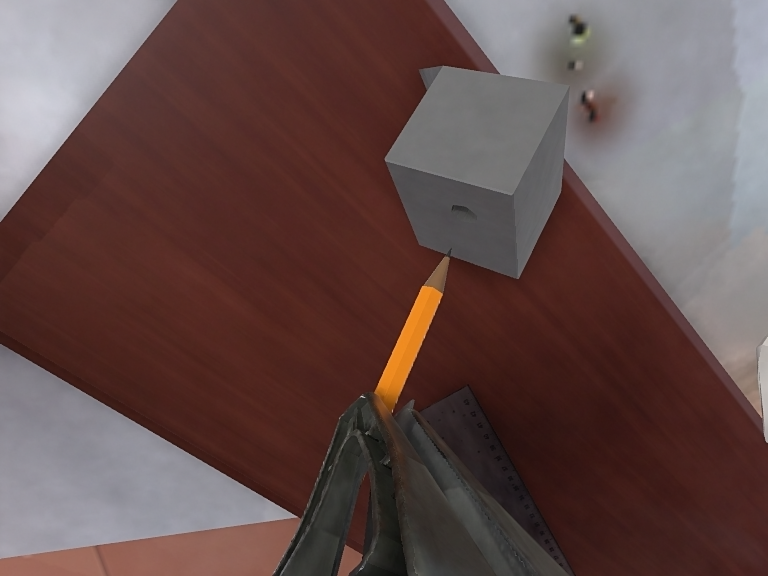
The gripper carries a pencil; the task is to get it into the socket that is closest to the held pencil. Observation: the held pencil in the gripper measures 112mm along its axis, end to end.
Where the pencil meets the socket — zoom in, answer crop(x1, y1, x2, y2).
crop(370, 190, 530, 350)
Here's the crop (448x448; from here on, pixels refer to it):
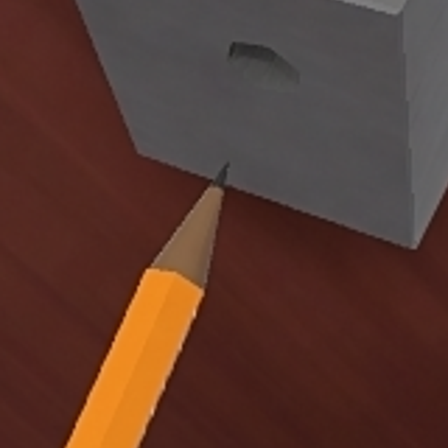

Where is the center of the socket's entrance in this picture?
(263, 67)

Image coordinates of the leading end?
(228, 162)

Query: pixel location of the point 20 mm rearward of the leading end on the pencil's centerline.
(163, 308)

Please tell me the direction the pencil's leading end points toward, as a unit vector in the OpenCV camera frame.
[0.41, -0.85, 0.34]

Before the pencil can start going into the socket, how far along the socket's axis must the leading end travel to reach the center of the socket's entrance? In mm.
11.9 mm

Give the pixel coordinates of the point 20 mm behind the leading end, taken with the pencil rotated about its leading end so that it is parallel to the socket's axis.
(149, 306)

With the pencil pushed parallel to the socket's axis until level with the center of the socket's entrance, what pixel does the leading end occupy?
(272, 81)

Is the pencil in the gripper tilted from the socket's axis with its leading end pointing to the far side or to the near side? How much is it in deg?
3.9° to the far side

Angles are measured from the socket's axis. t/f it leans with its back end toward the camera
true

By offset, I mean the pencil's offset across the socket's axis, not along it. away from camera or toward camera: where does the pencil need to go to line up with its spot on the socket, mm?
toward camera, 2.0 mm

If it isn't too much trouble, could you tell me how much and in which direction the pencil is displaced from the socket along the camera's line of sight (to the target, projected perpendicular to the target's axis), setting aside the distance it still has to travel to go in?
2.0 mm away from the camera

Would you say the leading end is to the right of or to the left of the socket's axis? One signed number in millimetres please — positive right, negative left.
1.7

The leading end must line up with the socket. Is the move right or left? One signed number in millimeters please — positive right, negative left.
-1.7

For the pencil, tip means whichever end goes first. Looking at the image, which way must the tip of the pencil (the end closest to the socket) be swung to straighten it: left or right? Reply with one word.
right

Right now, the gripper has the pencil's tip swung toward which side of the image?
Left

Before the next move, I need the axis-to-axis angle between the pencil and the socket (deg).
5.8
